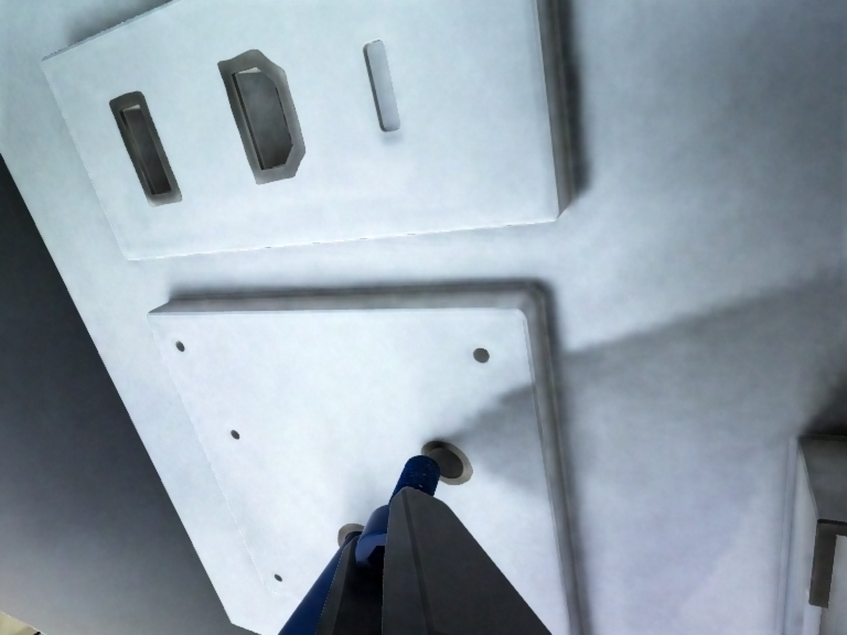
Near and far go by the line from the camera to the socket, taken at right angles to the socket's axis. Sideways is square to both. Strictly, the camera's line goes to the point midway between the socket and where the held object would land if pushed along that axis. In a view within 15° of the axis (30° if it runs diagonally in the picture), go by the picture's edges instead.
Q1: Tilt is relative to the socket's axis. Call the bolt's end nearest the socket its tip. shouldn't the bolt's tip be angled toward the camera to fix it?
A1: yes
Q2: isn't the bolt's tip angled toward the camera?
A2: no
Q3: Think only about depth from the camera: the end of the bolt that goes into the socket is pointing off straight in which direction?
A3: Away from the camera
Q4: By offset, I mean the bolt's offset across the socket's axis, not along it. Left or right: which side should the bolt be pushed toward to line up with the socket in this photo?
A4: right
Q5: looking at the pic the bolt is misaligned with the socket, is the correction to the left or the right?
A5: to the right
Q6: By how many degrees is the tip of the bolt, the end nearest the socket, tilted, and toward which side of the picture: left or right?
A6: 8° to the left
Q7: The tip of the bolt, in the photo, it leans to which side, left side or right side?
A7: left
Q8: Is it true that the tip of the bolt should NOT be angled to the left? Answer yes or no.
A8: yes
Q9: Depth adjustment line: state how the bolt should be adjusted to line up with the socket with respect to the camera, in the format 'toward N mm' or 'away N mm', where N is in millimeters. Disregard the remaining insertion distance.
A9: toward 1.6 mm
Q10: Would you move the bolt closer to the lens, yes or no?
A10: Yes
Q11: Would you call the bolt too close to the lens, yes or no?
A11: No
